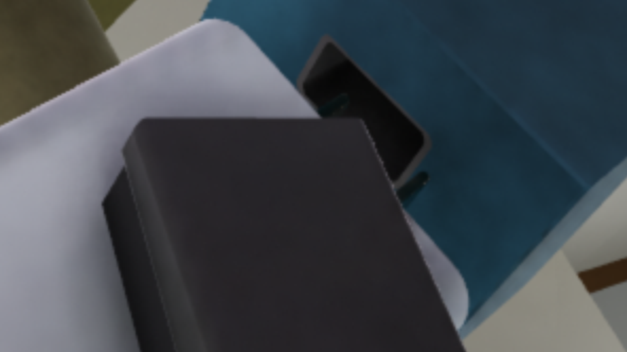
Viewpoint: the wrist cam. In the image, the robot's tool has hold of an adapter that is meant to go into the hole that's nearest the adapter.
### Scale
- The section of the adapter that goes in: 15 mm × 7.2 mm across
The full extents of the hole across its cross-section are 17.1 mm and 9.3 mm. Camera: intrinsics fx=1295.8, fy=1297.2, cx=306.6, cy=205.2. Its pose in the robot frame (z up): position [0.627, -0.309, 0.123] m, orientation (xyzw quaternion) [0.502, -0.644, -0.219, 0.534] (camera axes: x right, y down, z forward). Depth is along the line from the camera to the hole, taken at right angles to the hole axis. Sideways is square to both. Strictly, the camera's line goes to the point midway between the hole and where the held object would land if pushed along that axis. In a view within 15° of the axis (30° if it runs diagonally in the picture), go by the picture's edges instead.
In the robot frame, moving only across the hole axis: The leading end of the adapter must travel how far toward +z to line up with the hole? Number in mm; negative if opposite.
-4.8
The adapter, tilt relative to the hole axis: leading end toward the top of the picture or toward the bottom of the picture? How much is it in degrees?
1° up
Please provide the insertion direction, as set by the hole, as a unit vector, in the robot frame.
[-0.39, -0.88, -0.26]
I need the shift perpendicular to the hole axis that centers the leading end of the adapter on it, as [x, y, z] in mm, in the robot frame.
[-0.1, 1.5, -4.8]
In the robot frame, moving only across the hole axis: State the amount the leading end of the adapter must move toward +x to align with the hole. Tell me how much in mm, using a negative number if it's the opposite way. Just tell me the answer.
-0.1
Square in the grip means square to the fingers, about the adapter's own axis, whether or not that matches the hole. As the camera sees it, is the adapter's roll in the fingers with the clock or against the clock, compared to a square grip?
against the clock
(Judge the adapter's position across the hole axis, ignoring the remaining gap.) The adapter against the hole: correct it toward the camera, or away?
away
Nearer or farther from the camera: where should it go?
farther
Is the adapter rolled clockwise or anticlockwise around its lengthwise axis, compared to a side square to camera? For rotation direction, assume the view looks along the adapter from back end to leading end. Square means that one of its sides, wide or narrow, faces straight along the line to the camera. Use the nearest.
Anticlockwise
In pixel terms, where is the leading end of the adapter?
(378, 148)
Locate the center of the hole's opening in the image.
(361, 112)
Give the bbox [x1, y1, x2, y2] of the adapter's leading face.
[324, 87, 434, 209]
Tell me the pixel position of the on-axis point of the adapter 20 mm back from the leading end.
(270, 222)
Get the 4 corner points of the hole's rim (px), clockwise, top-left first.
(328, 39), (428, 138), (394, 185), (299, 88)
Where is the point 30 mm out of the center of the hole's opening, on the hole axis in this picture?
(191, 216)
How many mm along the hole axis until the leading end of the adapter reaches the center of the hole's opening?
2.8 mm
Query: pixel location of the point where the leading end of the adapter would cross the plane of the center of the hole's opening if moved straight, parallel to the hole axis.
(392, 139)
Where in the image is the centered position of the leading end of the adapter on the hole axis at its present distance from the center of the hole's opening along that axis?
(347, 121)
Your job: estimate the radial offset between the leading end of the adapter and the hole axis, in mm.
5.0
